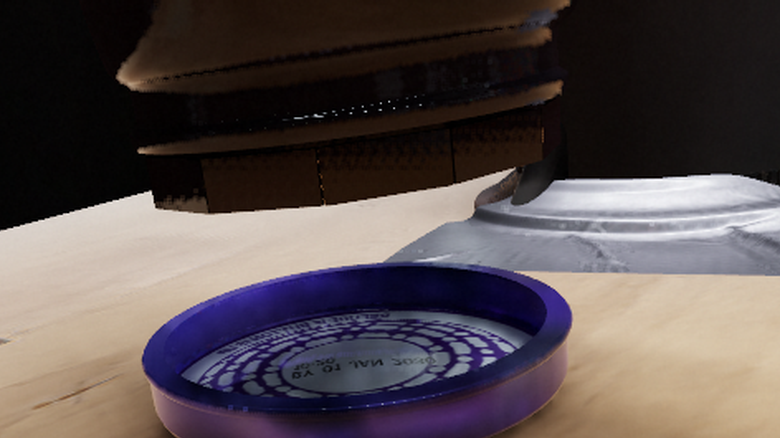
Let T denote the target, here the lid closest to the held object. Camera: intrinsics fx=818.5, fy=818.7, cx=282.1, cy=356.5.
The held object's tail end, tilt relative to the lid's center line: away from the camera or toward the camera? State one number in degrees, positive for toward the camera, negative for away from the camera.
0

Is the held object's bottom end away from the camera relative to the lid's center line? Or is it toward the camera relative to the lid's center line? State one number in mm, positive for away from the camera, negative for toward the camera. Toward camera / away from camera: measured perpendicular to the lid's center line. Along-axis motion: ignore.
+0.5

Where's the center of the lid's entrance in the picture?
[350, 321]

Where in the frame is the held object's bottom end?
[351, 173]

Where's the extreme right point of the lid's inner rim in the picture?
[543, 298]

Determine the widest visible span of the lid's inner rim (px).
383 px

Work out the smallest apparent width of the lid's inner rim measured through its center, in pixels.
120 px

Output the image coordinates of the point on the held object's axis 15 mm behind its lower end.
[339, 68]

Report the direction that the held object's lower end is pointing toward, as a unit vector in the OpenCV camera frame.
[0.14, 0.93, 0.34]

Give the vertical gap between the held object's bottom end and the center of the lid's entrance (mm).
22.9 mm

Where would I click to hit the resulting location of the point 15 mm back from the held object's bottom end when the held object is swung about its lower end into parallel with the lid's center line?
[339, 68]

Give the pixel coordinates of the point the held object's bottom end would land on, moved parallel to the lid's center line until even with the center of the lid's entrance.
[367, 318]
